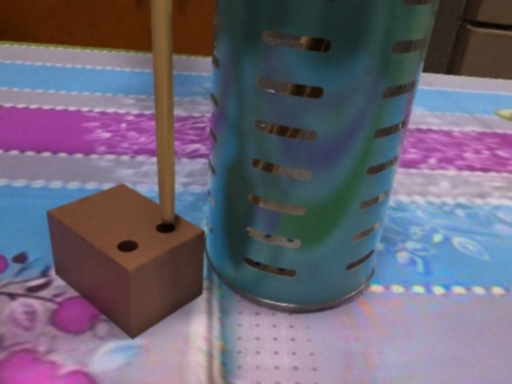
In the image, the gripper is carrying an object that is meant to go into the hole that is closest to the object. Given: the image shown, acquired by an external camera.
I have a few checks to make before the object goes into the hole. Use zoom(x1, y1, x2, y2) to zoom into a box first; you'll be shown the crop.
zoom(80, 140, 220, 280)
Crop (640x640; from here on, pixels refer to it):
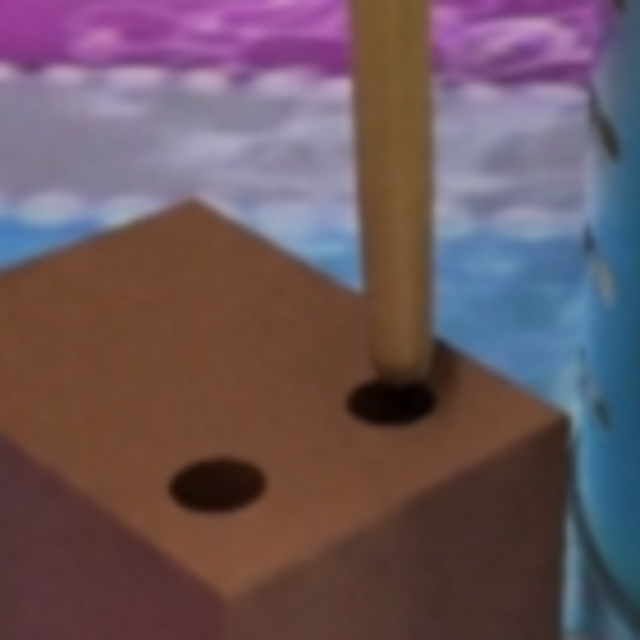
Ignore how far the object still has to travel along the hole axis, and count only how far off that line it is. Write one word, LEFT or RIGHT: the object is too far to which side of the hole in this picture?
RIGHT
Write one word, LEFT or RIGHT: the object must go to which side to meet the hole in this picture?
LEFT
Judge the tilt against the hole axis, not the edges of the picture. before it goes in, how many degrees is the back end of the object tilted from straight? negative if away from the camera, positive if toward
-13°
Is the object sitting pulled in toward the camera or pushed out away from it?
Pulled in toward the camera, 2.9 mm.
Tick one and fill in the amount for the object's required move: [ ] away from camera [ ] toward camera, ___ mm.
Away from camera, 2.9 mm
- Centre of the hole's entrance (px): (391, 401)
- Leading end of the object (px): (400, 381)
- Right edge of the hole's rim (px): (436, 400)
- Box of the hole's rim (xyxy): [346, 377, 436, 426]
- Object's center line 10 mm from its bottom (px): (397, 252)
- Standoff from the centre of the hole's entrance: 3.7 mm
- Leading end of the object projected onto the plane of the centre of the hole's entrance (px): (401, 423)
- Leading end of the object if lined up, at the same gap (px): (391, 360)
